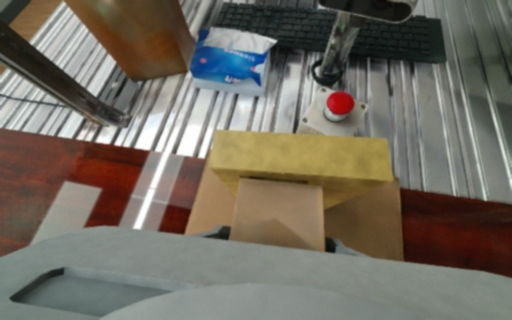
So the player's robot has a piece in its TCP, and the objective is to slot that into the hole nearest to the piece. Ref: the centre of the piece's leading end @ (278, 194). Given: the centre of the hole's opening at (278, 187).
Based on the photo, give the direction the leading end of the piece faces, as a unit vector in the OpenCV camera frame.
[0.13, -0.87, 0.47]
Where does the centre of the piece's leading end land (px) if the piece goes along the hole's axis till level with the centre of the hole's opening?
(279, 186)
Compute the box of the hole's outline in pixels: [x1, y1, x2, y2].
[238, 175, 323, 197]
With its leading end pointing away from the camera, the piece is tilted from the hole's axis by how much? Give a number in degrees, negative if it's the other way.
8
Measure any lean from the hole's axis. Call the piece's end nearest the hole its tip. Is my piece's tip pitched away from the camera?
Yes.
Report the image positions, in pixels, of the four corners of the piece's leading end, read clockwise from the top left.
(239, 177), (323, 185), (307, 207), (247, 201)
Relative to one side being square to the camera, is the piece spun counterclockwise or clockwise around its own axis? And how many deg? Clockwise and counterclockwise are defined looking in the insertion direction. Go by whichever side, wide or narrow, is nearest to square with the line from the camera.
clockwise, 1 degree
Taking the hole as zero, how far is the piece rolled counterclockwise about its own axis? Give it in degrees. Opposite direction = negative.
0
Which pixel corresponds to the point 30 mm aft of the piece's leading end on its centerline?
(275, 232)
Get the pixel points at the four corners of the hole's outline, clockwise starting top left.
(238, 175), (323, 181), (307, 197), (247, 191)
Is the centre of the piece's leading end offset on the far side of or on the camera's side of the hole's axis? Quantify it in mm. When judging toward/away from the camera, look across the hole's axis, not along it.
Can't tell exactly from this view: probably between 11.0 mm to the camera's side and 6.0 mm to the far side. A closer look or another angle would help.
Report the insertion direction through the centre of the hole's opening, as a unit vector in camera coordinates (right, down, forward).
[0.10, -0.93, 0.35]
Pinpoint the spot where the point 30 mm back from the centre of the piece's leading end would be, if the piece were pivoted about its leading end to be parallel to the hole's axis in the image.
(276, 232)
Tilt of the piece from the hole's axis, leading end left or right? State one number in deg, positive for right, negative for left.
1
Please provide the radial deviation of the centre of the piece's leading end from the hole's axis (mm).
5.7 mm
